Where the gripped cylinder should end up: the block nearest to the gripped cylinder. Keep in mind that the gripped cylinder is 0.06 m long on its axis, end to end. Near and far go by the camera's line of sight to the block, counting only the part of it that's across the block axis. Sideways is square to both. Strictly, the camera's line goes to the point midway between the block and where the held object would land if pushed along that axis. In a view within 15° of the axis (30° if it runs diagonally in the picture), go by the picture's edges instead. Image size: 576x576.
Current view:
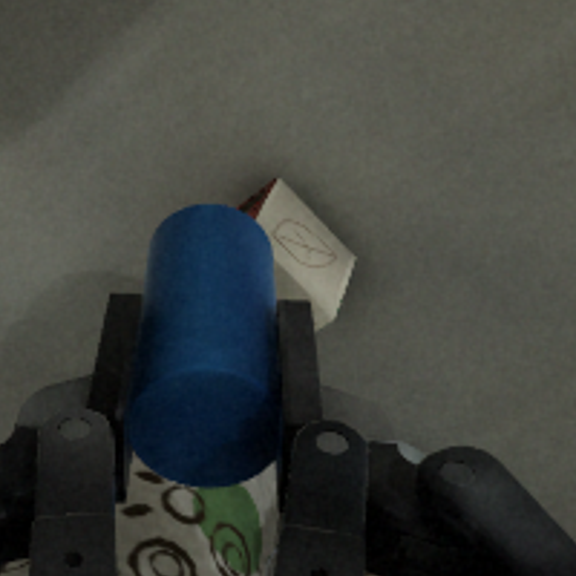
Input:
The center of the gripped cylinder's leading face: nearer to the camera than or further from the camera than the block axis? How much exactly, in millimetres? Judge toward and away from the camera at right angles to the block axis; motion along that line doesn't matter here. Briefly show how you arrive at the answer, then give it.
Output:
Leading end at (210, 256), block at (248, 305)
Gap along the axis ≈ 7.0 mm
Pushed straight on, it lands at (218, 241)
Its miss has a component of 42.8 px nearer to the camera
Scale that way ≈ 3.35 px/mm
Offset = 42.8 / 3.35 = 12.8 mm
Final answer: 12.8 mm nearer

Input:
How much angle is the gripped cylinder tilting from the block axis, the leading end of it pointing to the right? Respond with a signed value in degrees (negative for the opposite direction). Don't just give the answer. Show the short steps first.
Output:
Leading end at (210, 256)
50 mm back along its center line: (205, 396)
If it were straight, that would be at (134, 388)
The difference has a component of 66.7 px to the right
At about 5.23 px/mm, that's 66.7 / 5.23 = 12.8 mm
Its tail end leans asin(12.8 / 50) = 15° that way, so its leading end points to the left
Final answer: -15

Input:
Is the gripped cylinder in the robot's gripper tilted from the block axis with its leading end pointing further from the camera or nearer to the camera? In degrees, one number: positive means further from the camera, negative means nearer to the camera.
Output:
6
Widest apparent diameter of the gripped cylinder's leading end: 125 px
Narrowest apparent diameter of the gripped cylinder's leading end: 105 px
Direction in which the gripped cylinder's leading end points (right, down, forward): [0.06, -0.51, 0.86]
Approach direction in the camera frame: [0.33, -0.48, 0.81]
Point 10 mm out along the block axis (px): (237, 328)
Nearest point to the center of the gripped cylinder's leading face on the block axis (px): (241, 321)
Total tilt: 16°
